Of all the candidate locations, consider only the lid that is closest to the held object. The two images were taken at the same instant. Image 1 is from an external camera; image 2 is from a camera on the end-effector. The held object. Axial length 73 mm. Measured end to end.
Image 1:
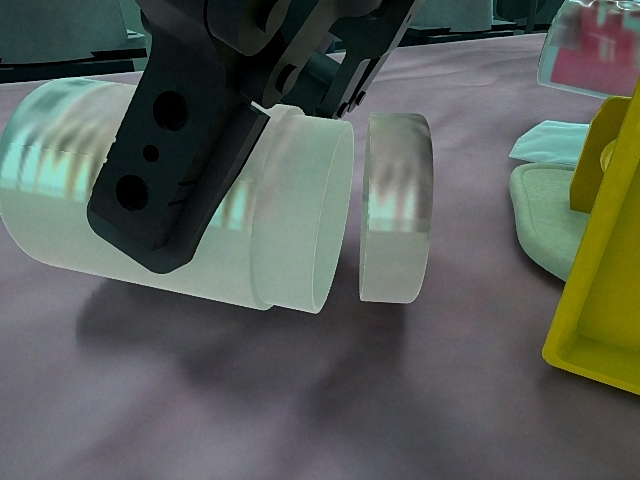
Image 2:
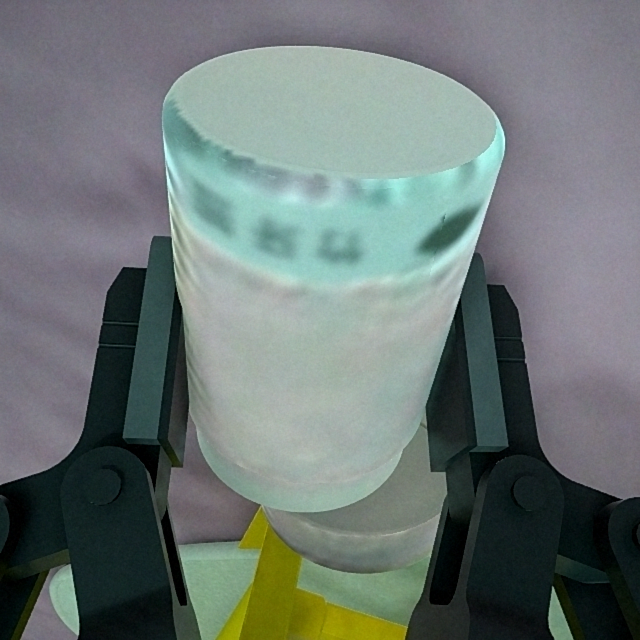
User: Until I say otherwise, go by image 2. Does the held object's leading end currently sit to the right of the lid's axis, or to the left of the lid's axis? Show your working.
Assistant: Leading end at x=301, y=419, lid at x=361, y=442
Gap along the axis ≈ 7.3 mm
Pushed straight in, it lands at x=303, y=442
Its miss has a component of 57.5 px to the left
Scale that way ≈ 4.34 px/mm
Offset = 57.5 / 4.34 = 13.2 mm
So: left
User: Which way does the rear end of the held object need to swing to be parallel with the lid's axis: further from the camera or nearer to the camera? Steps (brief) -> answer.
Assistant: If it were straight, the held object would be seen about 45° from end-on
It's seen about 39° from end-on
Its rear end leans 45 - 39 = 6° nearer to the camera, so its leading end points further from the camera
So: further
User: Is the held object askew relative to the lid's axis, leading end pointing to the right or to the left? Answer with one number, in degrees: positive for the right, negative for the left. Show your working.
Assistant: Leading end at x=301, y=419
50 mm back along its center line: x=322, y=232
If it were straight, that would be at x=284, y=217
The difference has a component of 38.2 px to the right
At about 5.78 px/mm, that's 38.2 / 5.78 = 6.6 mm
Its rear end leans asin(6.6 / 50) = 8° that way, so its leading end points to the left
So: -8
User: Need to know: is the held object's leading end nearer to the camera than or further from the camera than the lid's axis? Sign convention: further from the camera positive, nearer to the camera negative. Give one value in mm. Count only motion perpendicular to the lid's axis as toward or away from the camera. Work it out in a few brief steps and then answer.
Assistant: Image 2: leading end at x=301, y=419, lid at x=361, y=442
Image 1: leading end at x=335, y=219, lid at x=364, y=208
Let g be the gap along the axis, d the offset away from image 2's camera, and s the offset to the right in image 2
s ≈ -13.2 mm
In image 2 it looks 4.9 mm out along the axis: 0.68 g + 0.73 d + 0.05 s = 4.9
In image 1 it looks 6.8 mm out along the axis: 1.0 g + 0.01 d + 0.04 s = 6.8
Solving: g = 7.3 mm, d = 0.8 mm
So: 0.8
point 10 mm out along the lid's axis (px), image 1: x=327, y=206
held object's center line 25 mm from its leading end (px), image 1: x=239, y=202
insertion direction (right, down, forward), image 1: [1.00, 0.05, -0.06]
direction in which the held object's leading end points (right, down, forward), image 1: [0.97, 0.18, -0.16]
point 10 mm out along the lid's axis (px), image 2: x=361, y=410
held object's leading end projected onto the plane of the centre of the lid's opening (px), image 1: x=365, y=220
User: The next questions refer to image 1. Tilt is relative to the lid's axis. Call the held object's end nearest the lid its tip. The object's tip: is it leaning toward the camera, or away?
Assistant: toward
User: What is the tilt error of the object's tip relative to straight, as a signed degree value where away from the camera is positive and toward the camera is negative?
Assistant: -6°
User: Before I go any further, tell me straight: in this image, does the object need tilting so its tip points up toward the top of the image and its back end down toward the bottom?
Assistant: Yes
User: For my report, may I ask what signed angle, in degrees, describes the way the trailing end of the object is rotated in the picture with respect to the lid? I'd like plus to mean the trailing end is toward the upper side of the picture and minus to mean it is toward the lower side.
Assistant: +7°
